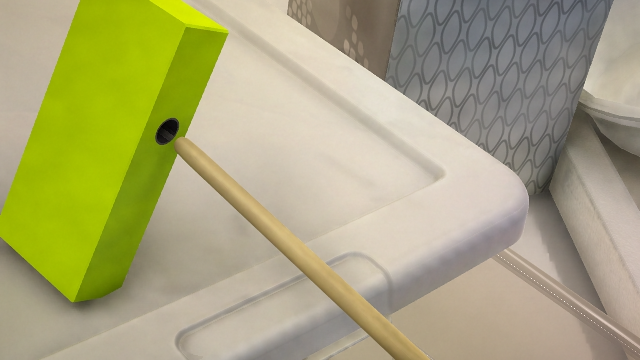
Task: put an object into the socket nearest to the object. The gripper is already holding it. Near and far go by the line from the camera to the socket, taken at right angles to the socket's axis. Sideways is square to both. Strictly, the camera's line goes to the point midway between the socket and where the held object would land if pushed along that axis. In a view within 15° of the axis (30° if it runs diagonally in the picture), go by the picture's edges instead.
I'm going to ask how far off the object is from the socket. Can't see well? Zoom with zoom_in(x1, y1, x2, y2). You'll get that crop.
zoom_in(140, 80, 270, 210)
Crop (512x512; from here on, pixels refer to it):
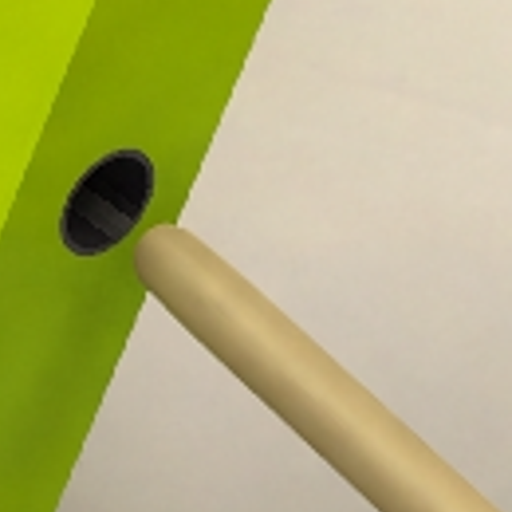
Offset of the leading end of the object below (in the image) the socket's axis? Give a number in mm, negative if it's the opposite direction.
0.4
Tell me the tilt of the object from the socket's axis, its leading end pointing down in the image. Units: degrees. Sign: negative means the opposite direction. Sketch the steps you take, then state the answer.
Leading end at (153, 246)
10 mm back along its center line: (260, 345)
If it were straight, that would be at (268, 330)
The difference has a component of 16.7 px down in the image
At about 17.37 px/mm, that's 16.7 / 17.37 = 1.0 mm
Its tail end leans asin(1.0 / 10) = 6° that way, so its leading end points up in the image
So: -6
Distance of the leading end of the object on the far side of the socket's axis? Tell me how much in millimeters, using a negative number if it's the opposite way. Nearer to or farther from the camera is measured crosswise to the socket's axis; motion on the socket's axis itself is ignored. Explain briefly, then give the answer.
Leading end at (153, 246), socket at (107, 202)
Gap along the axis ≈ 2.8 mm
Pushed straight in, it lands at (122, 222)
Its miss has a component of 23.5 px away from the camera
Scale that way ≈ 10.13 px/mm
Offset = 23.5 / 10.13 = 2.3 mm
So: 2.3
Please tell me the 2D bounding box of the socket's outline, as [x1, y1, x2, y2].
[66, 155, 148, 248]
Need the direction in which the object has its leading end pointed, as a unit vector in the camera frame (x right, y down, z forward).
[-0.68, -0.59, 0.44]
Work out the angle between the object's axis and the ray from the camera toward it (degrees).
57°
